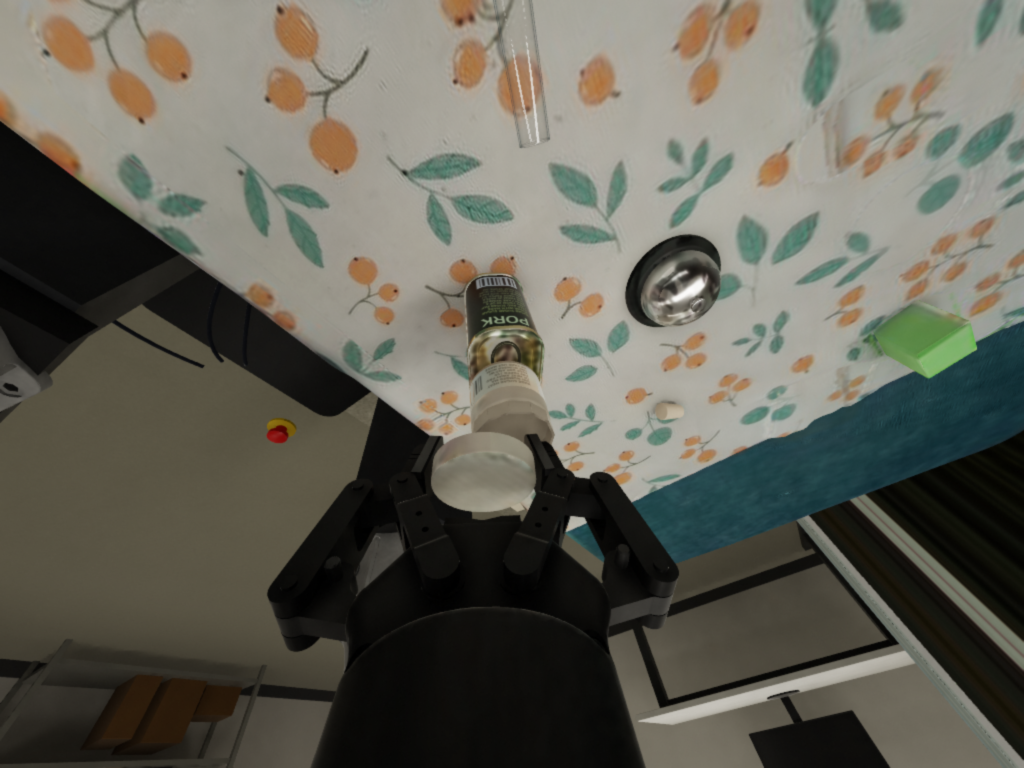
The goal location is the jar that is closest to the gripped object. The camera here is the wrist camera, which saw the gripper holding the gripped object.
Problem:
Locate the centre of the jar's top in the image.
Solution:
[514, 441]
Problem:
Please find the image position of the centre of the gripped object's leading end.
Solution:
[484, 465]
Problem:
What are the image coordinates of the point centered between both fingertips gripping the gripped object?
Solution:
[484, 449]
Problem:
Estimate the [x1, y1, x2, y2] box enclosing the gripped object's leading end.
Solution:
[433, 431, 534, 492]
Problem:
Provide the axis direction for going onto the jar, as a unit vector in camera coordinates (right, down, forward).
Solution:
[-0.13, -0.62, 0.77]
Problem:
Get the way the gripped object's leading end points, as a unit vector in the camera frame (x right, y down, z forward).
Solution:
[-0.06, -0.65, 0.76]
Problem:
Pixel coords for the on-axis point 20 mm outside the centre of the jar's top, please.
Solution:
[518, 469]
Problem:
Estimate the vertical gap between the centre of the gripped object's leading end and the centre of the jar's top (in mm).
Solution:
14.9 mm
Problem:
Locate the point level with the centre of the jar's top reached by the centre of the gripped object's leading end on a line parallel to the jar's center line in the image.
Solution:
[482, 444]
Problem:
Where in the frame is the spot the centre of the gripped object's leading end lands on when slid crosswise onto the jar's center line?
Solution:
[517, 461]
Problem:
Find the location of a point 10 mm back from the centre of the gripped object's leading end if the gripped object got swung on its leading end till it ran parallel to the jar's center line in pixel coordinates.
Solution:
[485, 480]
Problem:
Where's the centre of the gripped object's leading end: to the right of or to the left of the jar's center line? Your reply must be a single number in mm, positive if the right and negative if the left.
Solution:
-18.4
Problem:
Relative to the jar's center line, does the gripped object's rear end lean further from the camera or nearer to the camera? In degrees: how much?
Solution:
Further, 2°
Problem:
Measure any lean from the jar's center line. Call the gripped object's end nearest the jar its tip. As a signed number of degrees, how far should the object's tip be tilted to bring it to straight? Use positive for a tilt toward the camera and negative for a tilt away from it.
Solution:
-2°
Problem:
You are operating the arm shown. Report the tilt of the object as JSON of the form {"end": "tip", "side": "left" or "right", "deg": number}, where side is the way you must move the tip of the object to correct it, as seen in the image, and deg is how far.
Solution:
{"end": "tip", "side": "left", "deg": 4}
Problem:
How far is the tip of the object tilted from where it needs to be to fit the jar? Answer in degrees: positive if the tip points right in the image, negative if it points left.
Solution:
+4°
